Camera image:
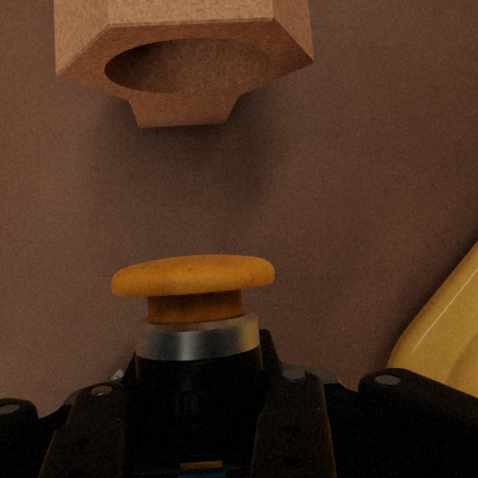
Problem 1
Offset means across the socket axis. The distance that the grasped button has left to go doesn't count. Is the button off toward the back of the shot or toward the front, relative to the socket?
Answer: Toward the front
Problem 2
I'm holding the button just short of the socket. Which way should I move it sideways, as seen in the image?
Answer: Right.
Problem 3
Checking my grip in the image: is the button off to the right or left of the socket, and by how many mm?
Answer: Left, 2 mm
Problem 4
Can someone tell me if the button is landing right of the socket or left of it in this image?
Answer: It's landing left of it.
